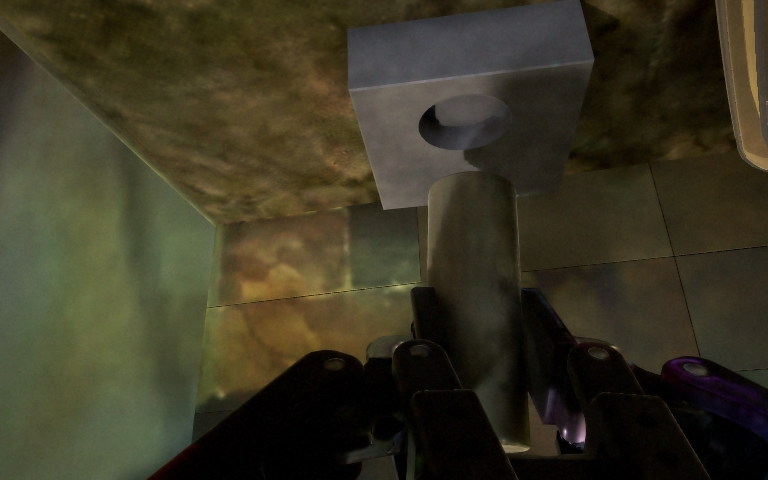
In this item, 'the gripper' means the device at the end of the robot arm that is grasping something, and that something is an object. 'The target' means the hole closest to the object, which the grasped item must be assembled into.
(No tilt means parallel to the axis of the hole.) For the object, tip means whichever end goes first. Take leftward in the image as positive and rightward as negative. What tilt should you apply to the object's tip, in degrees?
5°
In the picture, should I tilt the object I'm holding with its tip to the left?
Yes
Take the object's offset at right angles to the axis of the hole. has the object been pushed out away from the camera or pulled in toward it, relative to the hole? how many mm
pushed out away from the camera, 6 mm
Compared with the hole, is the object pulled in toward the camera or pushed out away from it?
Pushed out
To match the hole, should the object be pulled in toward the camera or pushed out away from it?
Pulled in
